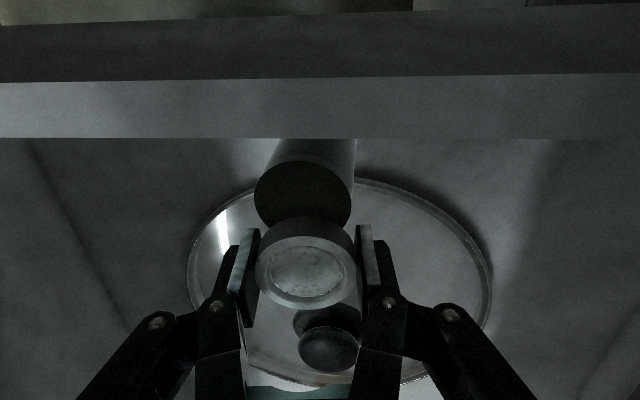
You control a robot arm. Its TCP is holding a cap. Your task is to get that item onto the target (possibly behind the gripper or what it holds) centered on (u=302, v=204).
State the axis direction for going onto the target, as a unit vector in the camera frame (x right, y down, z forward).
[0.11, -0.55, 0.83]
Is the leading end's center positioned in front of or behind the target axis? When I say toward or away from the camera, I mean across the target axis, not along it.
behind
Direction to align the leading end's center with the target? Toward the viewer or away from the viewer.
toward
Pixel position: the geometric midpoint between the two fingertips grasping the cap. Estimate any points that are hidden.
(308, 239)
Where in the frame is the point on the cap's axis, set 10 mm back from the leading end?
(306, 271)
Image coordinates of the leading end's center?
(307, 254)
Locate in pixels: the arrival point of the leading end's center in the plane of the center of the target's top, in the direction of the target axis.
(309, 242)
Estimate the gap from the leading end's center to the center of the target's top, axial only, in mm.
8
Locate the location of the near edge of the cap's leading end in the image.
(316, 216)
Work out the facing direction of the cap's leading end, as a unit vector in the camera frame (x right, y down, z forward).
[0.01, -0.57, 0.82]
